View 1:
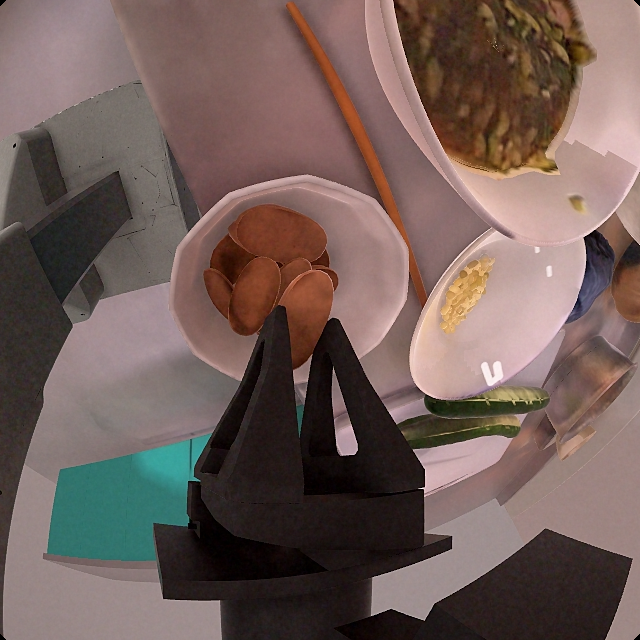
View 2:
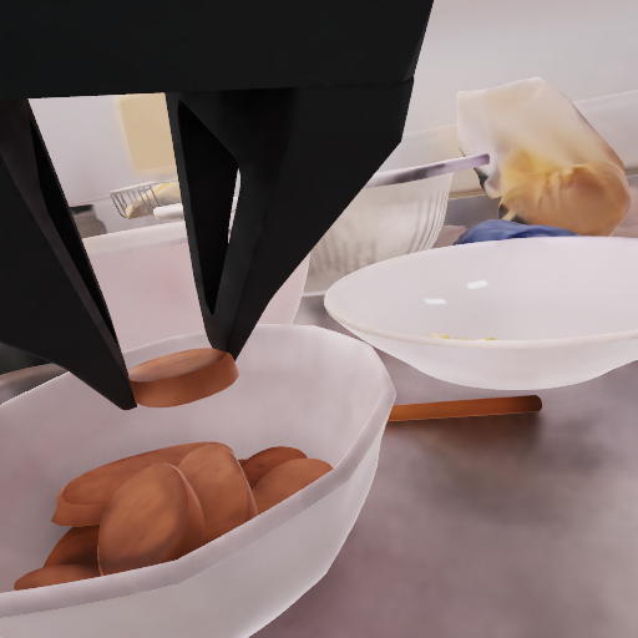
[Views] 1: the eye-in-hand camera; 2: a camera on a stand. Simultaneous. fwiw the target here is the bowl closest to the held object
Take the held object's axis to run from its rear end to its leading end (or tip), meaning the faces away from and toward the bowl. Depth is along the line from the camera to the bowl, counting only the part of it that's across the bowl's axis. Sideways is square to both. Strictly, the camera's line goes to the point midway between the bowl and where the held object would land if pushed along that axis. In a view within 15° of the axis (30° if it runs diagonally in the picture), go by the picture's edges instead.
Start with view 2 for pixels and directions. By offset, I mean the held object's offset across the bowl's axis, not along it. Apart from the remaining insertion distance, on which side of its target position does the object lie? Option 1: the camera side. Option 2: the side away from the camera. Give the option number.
1
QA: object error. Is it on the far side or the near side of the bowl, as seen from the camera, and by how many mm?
Near side, 6 mm
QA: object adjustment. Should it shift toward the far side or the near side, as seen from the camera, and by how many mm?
Far side, 6 mm
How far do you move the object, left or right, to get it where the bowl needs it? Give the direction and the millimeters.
3 mm left
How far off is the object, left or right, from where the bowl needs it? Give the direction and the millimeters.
3 mm right
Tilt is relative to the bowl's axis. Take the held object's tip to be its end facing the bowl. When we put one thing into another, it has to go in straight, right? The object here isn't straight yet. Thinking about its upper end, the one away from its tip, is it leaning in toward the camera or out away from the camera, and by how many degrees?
Out away from the camera, 12 degrees.
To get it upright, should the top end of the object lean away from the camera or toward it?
toward
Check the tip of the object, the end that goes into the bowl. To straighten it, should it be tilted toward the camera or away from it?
Away from it
